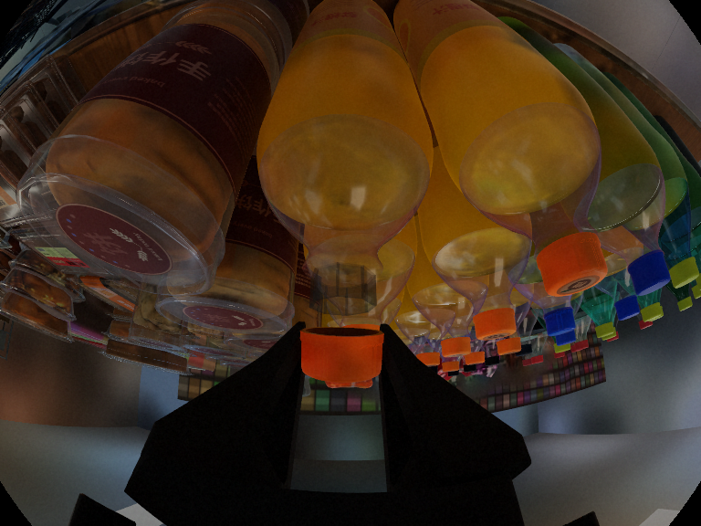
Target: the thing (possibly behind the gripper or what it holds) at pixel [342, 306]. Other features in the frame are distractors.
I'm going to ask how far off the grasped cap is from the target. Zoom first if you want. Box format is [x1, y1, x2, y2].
[270, 280, 390, 400]
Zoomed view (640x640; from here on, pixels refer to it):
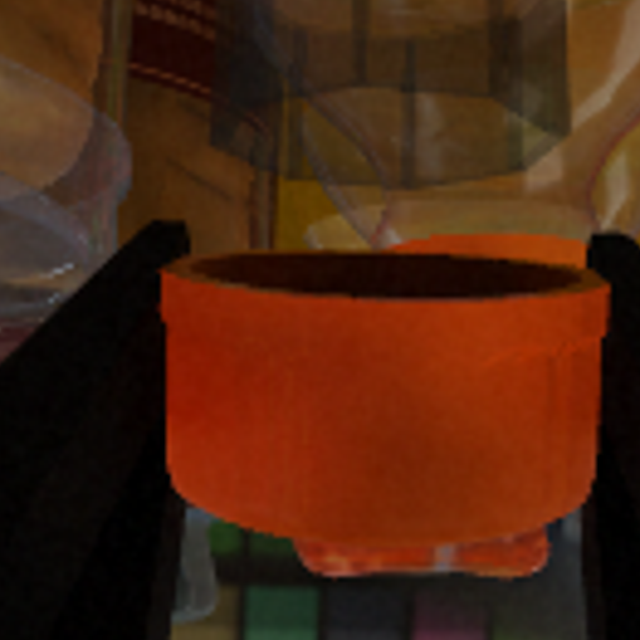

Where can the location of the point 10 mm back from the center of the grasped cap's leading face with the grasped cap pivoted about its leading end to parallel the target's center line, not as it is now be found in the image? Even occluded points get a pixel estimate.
(384, 413)

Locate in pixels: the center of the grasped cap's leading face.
(386, 272)

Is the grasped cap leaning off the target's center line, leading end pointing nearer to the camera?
Yes

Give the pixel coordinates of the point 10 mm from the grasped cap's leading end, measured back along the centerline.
(382, 411)

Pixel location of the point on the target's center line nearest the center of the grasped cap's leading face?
(385, 271)

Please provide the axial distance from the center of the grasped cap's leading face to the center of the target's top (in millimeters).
9.6

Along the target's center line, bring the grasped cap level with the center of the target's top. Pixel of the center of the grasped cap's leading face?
(387, 142)

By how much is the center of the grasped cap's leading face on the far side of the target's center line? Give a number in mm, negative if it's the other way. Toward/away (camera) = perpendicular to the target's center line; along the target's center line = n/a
0.3

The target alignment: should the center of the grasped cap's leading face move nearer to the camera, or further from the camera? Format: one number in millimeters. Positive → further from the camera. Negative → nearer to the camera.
-0.3

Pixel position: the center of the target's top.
(386, 141)

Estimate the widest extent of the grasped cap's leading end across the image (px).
452

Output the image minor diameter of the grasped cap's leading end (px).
51

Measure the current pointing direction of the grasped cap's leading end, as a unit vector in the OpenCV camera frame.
[0.03, -0.99, 0.13]
